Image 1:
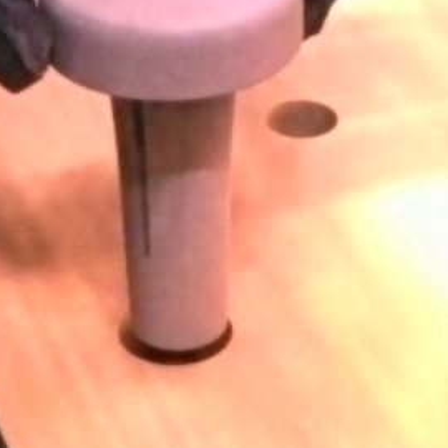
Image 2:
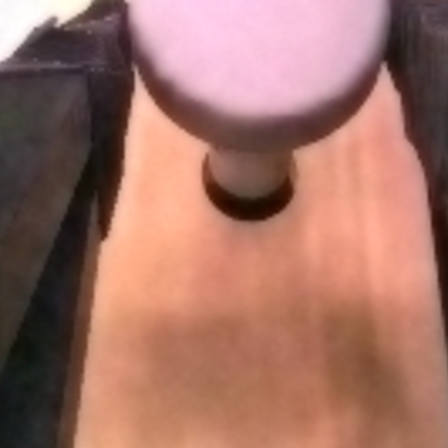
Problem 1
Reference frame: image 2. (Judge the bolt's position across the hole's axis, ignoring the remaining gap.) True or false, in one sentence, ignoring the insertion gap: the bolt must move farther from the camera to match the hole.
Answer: False, it must not move farther from the camera.

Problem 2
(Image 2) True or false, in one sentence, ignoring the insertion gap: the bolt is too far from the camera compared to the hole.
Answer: True, it is too far from the camera.

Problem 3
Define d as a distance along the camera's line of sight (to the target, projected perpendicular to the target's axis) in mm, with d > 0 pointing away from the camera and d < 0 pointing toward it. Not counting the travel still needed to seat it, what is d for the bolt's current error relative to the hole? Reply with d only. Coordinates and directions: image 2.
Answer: 1.7
